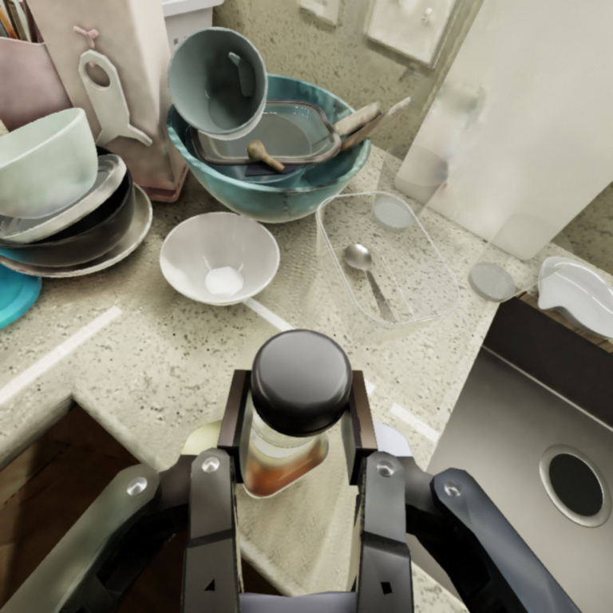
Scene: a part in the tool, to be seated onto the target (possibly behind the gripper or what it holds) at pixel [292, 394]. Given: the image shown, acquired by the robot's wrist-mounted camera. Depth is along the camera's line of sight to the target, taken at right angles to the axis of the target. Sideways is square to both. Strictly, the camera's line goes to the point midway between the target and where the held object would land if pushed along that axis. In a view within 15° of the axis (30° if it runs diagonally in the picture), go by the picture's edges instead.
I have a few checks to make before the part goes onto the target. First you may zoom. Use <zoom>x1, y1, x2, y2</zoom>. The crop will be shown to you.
<zoom>170, 350, 340, 520</zoom>
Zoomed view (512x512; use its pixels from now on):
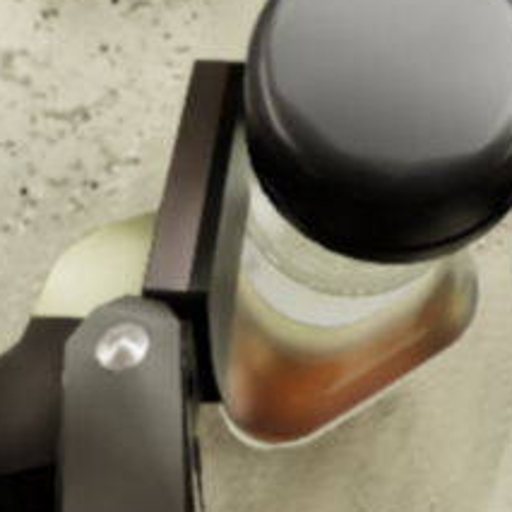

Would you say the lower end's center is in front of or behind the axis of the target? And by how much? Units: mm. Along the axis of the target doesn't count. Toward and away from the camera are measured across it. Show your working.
Lower end at (391, 115), target at (367, 135)
Gap along the axis ≈ 10.0 mm
Pushed straight on, it lands at (382, 136)
Its miss has a component of 5.9 px away from the viewer
Scale that way ≈ 6.88 px/mm
Offset = 5.9 / 6.88 = 0.9 mm
=> behind, 0.9 mm

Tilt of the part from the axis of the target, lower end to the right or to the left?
right

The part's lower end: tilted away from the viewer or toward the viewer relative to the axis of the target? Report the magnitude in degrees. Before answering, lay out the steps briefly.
Lower end at (391, 115)
10 mm back along its center line: (395, 75)
If it were straight, that would be at (401, 92)
The difference has a component of 14.1 px away from the viewer
At about 7.53 px/mm, that's 14.1 / 7.53 = 1.9 mm
Its upper end leans asin(1.9 / 10) = 11° that way, so its lower end points toward the viewer
=> toward, 11 degrees

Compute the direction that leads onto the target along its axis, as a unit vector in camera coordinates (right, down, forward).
[-0.15, 0.51, 0.85]

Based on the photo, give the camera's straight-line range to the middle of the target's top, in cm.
14.6 cm

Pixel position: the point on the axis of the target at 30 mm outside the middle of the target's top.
(395, 65)

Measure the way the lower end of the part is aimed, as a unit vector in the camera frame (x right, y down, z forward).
[-0.06, 0.70, 0.71]

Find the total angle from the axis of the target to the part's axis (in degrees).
14 degrees
